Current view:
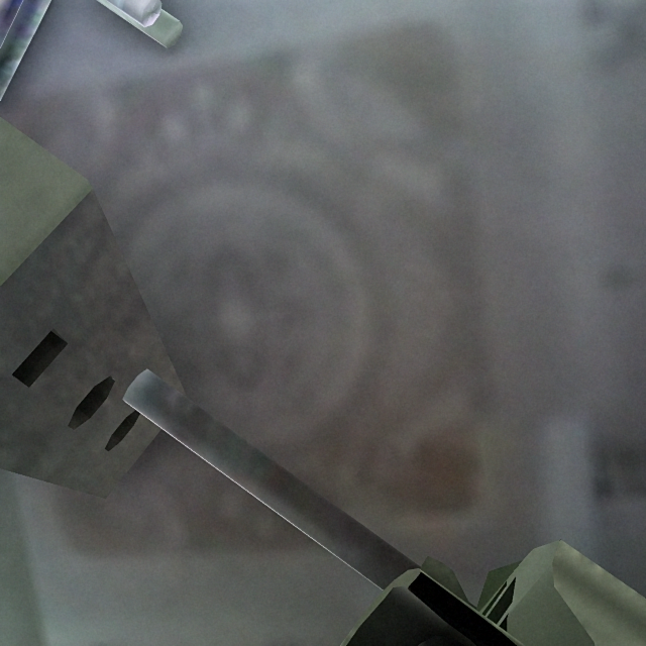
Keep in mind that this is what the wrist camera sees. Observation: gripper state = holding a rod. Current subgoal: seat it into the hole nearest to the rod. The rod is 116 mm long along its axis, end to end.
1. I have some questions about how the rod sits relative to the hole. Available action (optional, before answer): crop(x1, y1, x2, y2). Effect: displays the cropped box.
crop(40, 210, 400, 570)
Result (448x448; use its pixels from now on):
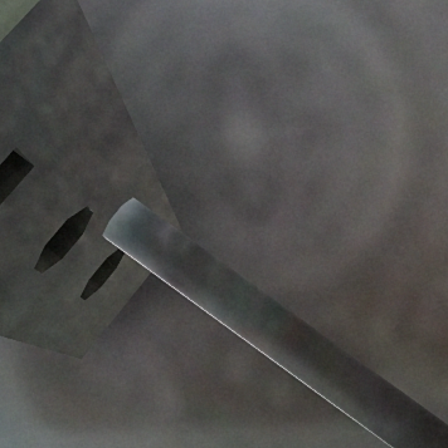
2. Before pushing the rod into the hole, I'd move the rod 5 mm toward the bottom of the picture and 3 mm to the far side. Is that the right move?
Yes. It's already straight, so go ahead.
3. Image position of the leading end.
[119, 218]
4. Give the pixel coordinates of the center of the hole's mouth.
[64, 239]
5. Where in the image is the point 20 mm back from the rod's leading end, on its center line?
[291, 343]
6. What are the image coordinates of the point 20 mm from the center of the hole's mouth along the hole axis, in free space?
[229, 364]
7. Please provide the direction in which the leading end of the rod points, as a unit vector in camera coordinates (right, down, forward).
[-0.82, -0.57, 0.10]
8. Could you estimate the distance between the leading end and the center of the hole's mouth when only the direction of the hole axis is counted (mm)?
4
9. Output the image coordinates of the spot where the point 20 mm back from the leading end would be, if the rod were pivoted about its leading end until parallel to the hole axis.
[289, 345]
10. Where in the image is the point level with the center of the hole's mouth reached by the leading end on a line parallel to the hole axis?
[89, 195]
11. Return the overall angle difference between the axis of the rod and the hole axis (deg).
1
